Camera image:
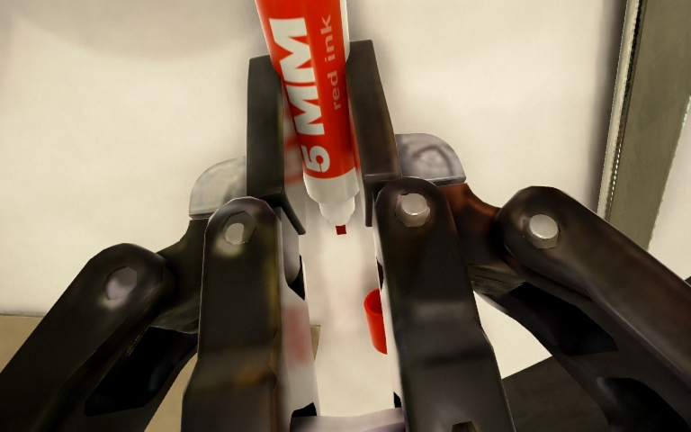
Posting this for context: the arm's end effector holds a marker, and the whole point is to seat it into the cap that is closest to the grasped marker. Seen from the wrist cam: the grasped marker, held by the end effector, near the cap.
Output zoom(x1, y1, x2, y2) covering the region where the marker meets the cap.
zoom(250, 120, 510, 380)
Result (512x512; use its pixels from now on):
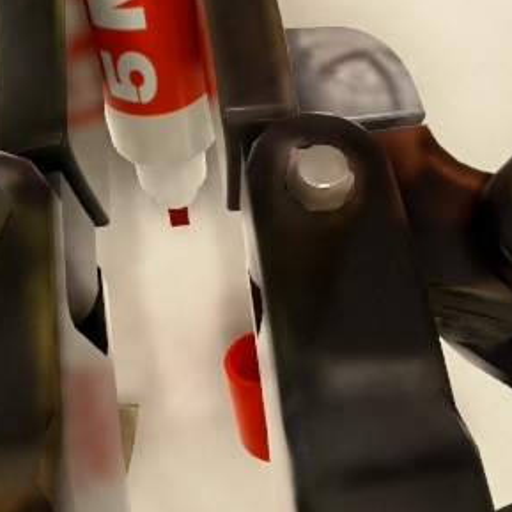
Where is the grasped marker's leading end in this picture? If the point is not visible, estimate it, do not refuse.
(180, 219)
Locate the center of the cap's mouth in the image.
(259, 357)
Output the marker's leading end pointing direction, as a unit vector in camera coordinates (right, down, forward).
[0.10, 0.67, 0.73]
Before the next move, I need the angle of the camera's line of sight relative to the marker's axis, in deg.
40 deg
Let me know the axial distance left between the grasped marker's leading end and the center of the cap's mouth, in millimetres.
35.8 mm
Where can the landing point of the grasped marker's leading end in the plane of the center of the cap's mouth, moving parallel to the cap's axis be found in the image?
(223, 351)
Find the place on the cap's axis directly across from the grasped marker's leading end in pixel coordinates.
(221, 221)
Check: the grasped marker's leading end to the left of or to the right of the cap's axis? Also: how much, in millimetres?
left, 6.7 mm
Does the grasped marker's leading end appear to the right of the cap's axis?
no
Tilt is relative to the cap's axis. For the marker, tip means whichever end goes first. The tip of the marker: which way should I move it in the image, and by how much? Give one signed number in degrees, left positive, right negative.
-6°
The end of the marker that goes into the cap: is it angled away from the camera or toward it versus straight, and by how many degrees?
Away from the camera, 13°
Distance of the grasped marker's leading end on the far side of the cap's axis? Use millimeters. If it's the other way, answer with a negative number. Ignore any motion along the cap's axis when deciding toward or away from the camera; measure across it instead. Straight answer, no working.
+4.1
